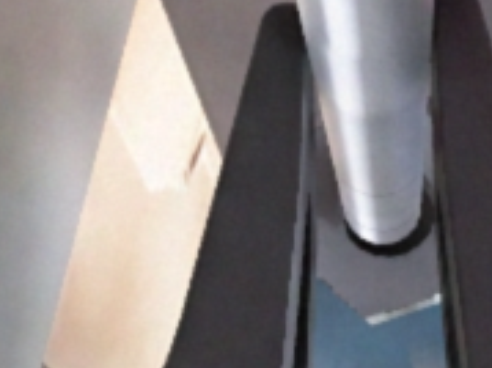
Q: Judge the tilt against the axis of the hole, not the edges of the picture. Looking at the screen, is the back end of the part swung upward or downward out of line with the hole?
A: upward
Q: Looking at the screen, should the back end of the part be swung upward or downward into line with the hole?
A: downward
